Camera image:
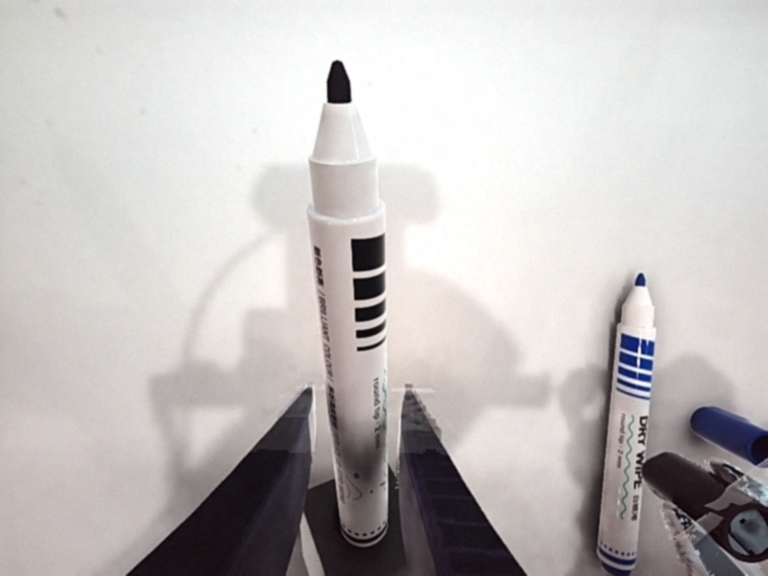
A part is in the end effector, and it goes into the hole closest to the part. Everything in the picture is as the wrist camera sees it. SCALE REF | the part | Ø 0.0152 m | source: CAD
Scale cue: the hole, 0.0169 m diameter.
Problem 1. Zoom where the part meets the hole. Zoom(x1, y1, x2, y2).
zoom(280, 366, 490, 576)
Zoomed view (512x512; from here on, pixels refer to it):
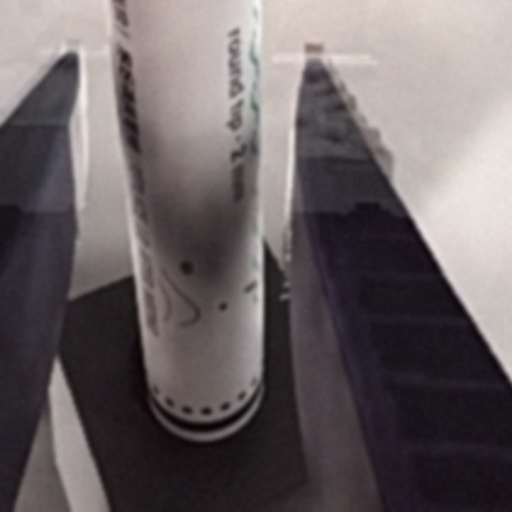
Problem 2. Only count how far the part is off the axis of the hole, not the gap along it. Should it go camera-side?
No.
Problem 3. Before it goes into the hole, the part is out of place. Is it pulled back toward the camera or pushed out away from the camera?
Pulled back
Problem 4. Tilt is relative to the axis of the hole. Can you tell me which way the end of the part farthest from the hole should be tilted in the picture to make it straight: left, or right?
Right
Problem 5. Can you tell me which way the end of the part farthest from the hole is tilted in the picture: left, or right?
Left
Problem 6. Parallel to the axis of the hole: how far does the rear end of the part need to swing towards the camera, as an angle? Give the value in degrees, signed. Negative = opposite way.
-1
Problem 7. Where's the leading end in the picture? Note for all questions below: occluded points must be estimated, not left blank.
(206, 400)
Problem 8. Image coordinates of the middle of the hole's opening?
(187, 366)
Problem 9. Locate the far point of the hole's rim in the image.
(190, 309)
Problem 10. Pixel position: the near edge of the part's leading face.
(205, 449)
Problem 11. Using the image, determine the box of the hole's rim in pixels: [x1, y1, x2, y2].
[127, 309, 248, 428]
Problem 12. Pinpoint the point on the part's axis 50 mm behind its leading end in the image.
(192, 152)
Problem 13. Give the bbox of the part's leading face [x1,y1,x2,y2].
[160, 354, 253, 449]
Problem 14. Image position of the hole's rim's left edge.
(127, 364)
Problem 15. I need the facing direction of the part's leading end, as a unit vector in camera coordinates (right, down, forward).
[0.01, 0.85, 0.53]
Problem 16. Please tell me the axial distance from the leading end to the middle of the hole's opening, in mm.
1.2 mm
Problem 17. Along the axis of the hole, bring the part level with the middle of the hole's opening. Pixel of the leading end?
(206, 405)
